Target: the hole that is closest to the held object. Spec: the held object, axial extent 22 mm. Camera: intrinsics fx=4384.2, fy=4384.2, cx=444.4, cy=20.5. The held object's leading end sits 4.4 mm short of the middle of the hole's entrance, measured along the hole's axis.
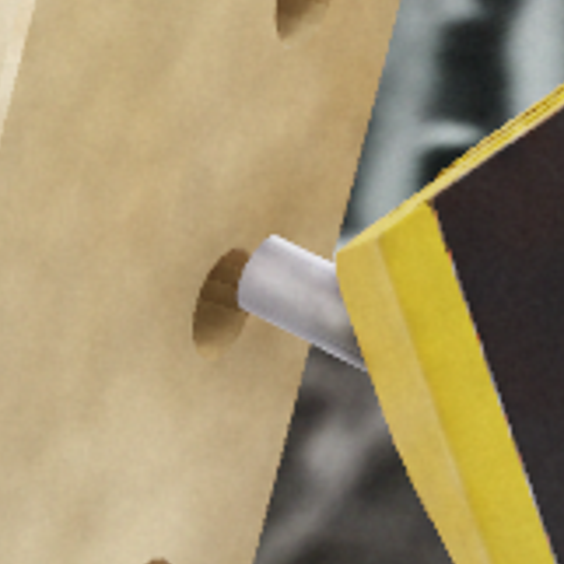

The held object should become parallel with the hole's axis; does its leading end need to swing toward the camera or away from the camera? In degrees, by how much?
3.8° away
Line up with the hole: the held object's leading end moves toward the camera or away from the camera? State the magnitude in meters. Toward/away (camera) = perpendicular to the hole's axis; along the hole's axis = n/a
0.0052 m away
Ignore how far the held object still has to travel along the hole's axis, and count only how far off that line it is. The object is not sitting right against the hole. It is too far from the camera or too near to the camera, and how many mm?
Too near to the camera, by 5.2 mm.
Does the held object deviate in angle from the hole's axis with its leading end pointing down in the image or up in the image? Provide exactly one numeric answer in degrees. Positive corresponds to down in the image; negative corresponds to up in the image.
-7.1
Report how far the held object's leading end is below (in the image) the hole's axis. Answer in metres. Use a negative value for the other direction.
-0.0027
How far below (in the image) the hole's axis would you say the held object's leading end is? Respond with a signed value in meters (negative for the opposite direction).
-0.0027
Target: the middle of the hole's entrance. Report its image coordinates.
(224, 304)
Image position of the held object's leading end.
(259, 272)
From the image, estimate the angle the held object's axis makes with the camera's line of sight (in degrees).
66.8
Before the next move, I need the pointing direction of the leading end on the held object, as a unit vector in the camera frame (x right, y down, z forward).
[-0.84, -0.39, 0.38]
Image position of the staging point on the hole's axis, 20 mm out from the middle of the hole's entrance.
(485, 394)
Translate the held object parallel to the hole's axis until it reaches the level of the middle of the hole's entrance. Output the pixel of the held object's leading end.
(203, 253)
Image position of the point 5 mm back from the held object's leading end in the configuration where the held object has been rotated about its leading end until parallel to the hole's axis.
(325, 294)
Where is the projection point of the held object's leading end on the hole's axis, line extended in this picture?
(280, 323)
